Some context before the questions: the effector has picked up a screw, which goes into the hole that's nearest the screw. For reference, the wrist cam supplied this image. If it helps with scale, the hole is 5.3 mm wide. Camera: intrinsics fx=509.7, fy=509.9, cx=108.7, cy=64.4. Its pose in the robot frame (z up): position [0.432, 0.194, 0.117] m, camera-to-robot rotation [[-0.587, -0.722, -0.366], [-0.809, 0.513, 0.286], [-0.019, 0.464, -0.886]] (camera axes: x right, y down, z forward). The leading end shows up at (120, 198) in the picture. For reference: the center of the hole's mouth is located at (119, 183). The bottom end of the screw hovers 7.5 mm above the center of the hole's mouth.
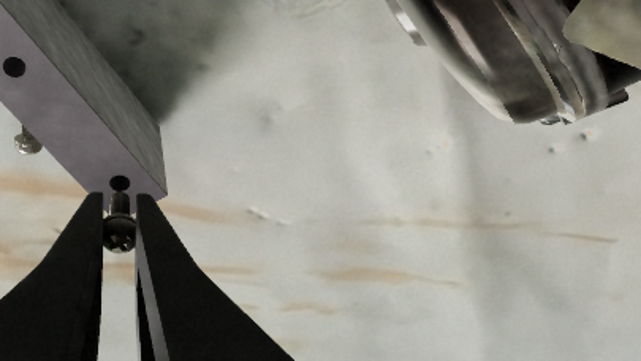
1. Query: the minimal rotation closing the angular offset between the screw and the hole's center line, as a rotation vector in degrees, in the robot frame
[-1, -2, 0]

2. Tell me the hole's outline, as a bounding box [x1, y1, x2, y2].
[109, 175, 130, 191]

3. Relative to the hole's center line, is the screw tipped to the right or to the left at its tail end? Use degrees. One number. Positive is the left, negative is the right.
1

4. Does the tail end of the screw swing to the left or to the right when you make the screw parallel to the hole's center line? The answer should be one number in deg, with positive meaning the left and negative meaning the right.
-1

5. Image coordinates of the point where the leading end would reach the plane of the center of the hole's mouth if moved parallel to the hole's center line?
(120, 177)

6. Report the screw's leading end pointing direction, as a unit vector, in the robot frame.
[-0.04, 0.02, -1.00]

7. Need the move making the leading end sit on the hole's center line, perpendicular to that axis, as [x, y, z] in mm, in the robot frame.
[-1.4, 1.1, 0.0]

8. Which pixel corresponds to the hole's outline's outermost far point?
(119, 191)

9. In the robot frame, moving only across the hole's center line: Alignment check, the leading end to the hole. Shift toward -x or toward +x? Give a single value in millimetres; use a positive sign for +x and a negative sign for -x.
-1

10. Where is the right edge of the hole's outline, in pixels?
(130, 183)

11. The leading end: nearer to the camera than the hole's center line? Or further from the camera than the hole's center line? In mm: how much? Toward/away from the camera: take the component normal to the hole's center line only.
2 mm nearer

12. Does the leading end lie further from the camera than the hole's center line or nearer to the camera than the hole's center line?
Nearer
